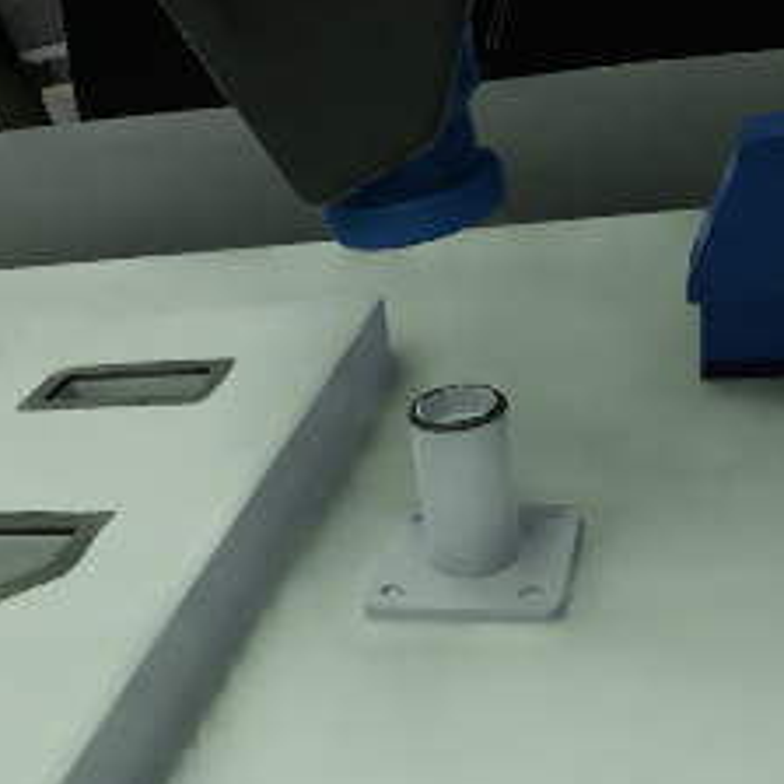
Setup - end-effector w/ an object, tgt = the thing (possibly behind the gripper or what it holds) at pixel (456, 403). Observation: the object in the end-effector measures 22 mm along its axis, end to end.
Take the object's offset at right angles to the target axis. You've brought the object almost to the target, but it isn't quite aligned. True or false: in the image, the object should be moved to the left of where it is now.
False
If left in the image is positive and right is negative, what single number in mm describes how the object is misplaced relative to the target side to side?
+1 mm
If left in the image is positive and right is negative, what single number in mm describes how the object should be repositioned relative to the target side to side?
-1 mm
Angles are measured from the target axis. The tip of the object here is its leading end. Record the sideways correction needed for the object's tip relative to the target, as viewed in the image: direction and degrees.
Left, 4°
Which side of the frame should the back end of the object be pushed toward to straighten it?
Right
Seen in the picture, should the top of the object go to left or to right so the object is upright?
right
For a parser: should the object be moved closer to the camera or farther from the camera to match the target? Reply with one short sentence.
It should be moved closer to the camera.
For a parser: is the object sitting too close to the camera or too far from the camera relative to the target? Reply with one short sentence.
It is too far from the camera.
